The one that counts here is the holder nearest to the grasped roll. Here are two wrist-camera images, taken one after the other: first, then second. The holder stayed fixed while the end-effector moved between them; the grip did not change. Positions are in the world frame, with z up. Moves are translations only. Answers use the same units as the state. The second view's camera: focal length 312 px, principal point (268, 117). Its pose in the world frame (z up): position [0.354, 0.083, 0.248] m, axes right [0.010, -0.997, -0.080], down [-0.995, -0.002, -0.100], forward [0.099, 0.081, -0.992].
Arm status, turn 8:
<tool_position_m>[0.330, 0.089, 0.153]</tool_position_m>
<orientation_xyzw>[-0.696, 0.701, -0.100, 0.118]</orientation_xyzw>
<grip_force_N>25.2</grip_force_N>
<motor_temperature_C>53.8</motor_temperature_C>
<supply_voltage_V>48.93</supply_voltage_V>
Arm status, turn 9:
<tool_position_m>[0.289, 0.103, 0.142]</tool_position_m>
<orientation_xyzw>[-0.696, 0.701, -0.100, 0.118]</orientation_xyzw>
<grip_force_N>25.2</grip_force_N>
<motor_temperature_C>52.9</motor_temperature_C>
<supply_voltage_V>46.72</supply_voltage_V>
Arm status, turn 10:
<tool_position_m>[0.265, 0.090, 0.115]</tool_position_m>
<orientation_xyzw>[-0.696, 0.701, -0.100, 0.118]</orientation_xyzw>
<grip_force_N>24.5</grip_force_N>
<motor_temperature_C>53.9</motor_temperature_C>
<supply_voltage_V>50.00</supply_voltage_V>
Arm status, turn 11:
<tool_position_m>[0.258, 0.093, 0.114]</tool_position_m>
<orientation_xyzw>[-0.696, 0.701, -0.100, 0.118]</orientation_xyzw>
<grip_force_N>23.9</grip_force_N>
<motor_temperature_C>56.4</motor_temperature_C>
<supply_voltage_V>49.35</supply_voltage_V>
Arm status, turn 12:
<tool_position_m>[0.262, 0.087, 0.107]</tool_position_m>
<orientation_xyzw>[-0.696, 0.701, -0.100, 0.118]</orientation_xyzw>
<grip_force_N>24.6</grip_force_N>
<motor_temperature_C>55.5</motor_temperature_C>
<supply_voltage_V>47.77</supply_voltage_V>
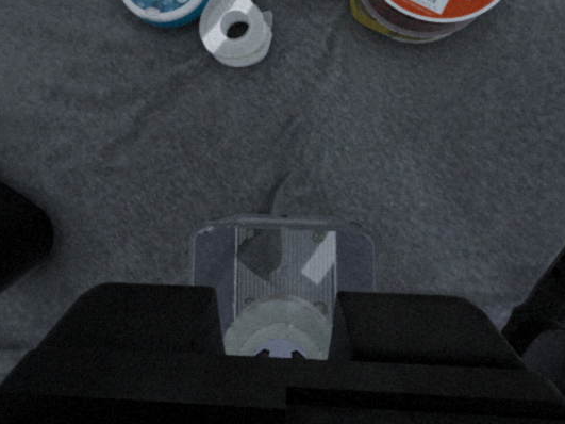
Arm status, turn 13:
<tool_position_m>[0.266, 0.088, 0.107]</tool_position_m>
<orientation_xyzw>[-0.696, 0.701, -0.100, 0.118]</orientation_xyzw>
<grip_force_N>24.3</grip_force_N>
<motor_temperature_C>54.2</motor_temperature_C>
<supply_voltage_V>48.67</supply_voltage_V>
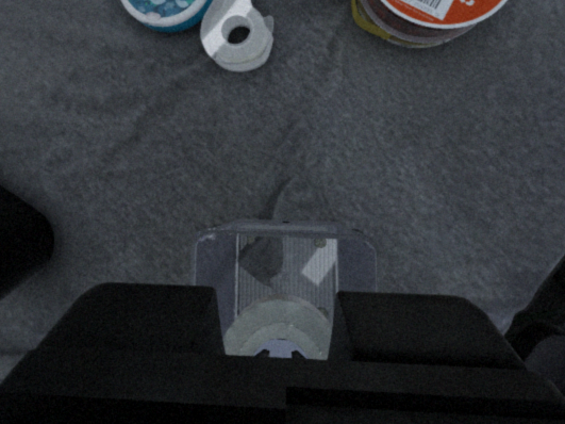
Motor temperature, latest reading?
54.2 C
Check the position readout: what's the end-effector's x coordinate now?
0.266 m
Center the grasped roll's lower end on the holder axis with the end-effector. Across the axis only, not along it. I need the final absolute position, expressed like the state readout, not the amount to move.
[0.266, 0.088, 0.107]
